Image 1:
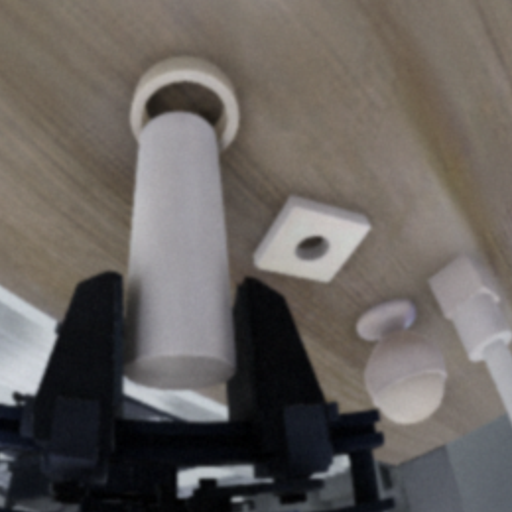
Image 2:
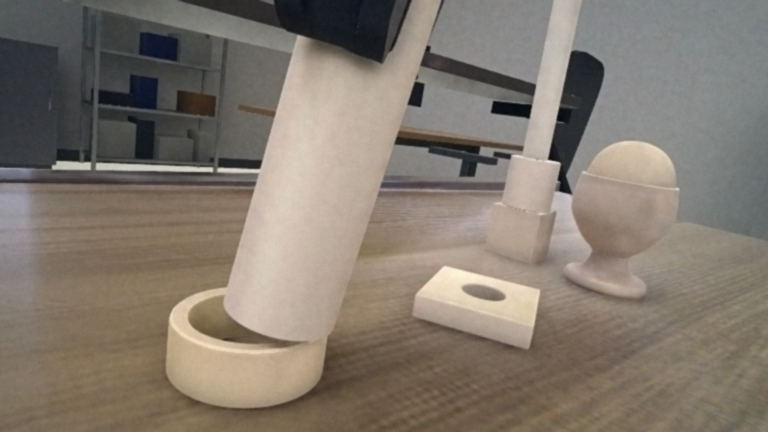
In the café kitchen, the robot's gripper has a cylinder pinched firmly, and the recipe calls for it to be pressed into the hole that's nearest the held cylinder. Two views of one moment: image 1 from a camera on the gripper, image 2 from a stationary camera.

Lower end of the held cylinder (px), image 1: [178, 141]
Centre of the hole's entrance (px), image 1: [184, 121]
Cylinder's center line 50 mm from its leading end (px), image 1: [179, 250]
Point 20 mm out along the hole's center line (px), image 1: [184, 149]
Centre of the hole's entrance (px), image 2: [252, 313]
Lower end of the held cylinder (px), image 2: [279, 312]
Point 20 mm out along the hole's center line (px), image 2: [260, 241]
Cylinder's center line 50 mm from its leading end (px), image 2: [335, 128]
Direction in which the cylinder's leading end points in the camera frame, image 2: [-0.31, 0.93, 0.18]
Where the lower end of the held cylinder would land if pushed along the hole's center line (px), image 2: [278, 321]
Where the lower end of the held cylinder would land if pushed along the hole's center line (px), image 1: [178, 138]
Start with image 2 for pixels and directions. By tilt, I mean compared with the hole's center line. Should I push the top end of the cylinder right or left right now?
Left
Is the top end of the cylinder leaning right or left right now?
Right
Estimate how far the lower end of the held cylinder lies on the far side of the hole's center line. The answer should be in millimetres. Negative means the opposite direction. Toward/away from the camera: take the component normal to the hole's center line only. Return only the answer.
-4
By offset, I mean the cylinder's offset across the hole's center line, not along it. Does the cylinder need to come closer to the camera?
No.
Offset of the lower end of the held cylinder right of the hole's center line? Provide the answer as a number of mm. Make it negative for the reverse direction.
7
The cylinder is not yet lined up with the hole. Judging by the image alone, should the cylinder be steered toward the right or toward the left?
Toward the left
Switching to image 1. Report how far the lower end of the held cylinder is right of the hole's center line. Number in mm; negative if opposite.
-3
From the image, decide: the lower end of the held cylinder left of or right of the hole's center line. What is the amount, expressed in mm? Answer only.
Left, 3 mm
